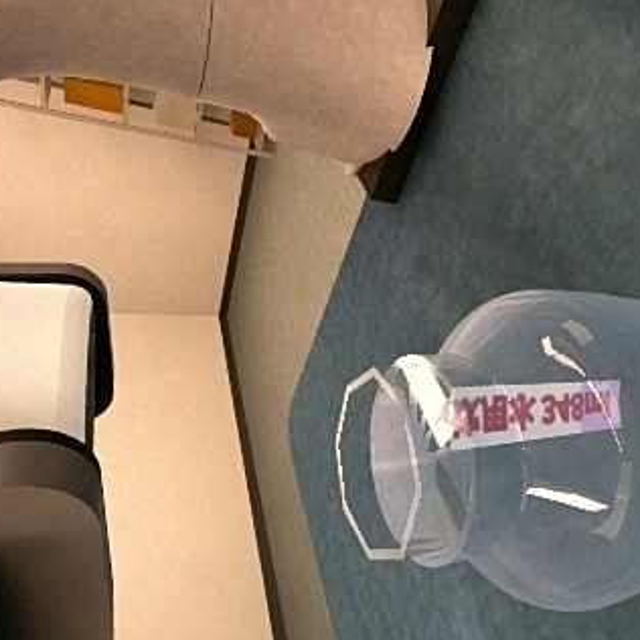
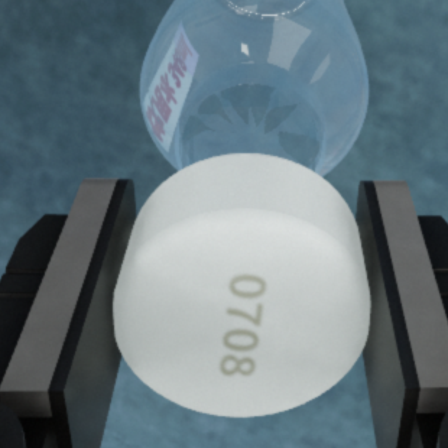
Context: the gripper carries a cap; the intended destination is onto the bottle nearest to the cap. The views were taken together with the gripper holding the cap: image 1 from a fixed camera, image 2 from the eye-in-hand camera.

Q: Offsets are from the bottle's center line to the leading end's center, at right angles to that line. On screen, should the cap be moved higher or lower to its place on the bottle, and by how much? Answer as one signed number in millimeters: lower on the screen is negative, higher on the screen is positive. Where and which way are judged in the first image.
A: -6.3 mm

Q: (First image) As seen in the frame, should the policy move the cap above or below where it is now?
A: Below

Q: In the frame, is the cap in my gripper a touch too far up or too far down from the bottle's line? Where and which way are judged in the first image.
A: up

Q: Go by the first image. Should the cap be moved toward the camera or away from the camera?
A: away from the camera

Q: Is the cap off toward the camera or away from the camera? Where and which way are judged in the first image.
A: toward the camera
